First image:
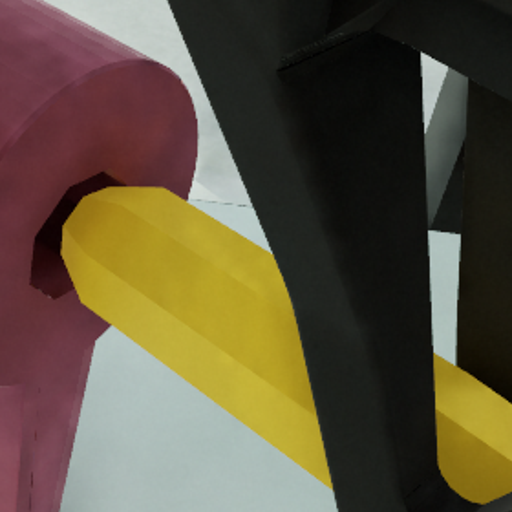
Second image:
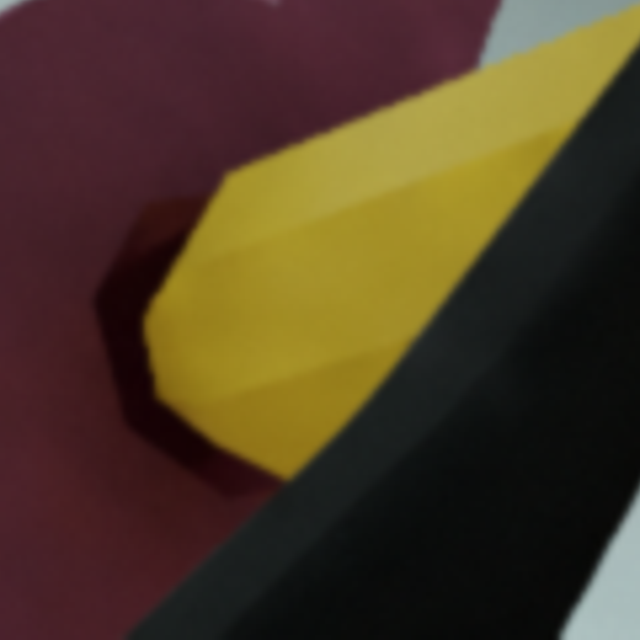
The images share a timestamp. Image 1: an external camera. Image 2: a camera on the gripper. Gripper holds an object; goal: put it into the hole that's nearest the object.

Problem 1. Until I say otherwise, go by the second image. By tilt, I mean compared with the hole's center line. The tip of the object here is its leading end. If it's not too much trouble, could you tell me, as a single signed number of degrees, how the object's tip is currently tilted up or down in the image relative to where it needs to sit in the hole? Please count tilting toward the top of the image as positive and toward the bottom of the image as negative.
+6.6°
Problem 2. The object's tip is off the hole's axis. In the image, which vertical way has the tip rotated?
Up
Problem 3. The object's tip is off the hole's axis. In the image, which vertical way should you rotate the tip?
Down
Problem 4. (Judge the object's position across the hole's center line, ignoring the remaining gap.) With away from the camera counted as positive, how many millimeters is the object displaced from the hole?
-1.9 mm
